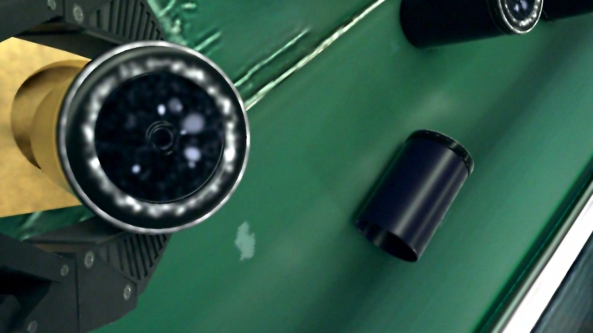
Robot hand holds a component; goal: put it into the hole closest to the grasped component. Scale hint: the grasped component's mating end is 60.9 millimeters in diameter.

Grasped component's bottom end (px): (100, 137)
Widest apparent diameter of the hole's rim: 134 px
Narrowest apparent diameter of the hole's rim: 121 px
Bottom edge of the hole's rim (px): (84, 181)
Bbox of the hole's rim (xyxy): [10, 59, 143, 181]
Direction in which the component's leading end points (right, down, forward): [-0.57, -0.06, 0.82]
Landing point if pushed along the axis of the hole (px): (94, 136)
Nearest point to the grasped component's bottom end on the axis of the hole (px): (87, 121)
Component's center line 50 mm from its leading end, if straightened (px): (125, 139)
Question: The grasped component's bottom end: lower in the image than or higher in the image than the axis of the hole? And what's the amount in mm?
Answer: Lower, 7.9 mm
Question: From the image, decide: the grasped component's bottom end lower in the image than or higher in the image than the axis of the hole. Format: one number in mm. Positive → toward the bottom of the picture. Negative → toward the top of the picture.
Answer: 7.9
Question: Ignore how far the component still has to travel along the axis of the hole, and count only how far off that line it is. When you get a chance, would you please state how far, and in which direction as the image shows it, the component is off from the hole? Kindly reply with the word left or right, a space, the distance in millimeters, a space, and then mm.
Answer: right 5.8 mm
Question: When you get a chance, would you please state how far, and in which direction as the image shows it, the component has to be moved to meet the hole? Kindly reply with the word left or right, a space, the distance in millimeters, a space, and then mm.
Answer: left 5.8 mm
